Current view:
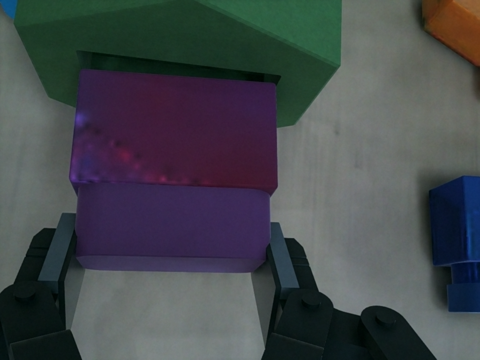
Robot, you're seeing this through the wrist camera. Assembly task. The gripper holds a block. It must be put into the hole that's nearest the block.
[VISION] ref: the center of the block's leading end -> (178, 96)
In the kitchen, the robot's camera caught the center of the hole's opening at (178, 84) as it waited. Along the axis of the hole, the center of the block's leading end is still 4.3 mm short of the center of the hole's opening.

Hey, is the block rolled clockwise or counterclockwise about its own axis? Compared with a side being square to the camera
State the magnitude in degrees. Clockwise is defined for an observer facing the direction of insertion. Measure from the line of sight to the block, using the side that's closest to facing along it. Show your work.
Across its leading end, its midline runs from (85, 90) to (267, 102)
Square to the camera, that would run from (85, 91) to (267, 101)
So it's rolled about 2° clockwise
Answer: Clockwise, 2°

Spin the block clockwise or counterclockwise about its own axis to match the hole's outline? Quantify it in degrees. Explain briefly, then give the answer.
Across its leading end, its midline runs from (85, 90) to (267, 102)
Matched to the hole, that would run from (85, 90) to (266, 102)
So it's rolled about 1° counterclockwise
Answer: Clockwise, 1°

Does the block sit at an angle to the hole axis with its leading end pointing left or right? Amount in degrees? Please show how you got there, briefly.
Leading end at (178, 96)
50 mm back along its center line: (173, 240)
If it were straight, that would be at (164, 241)
The difference has a component of 8.5 px right
At about 3.16 px/mm, that's 8.5 / 3.16 = 2.7 mm
Its rear end leans asin(2.7 / 50) = 3° that way, so its leading end points left
Answer: Left, 3°

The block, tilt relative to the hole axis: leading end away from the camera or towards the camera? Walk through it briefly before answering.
If it were straight, the block would be seen about 68° from end-on
It's seen about 64° from end-on
Its rear end leans 68 - 64 = 4° towards the camera, so its leading end points away from the camera
Answer: Away
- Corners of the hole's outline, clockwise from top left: (75, 49), (282, 75), (261, 112), (87, 92)
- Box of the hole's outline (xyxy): [75, 49, 282, 112]
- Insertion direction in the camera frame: [0.06, -0.97, 0.24]
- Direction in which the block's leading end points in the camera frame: [0.00, -0.95, 0.31]
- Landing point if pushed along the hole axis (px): (179, 84)
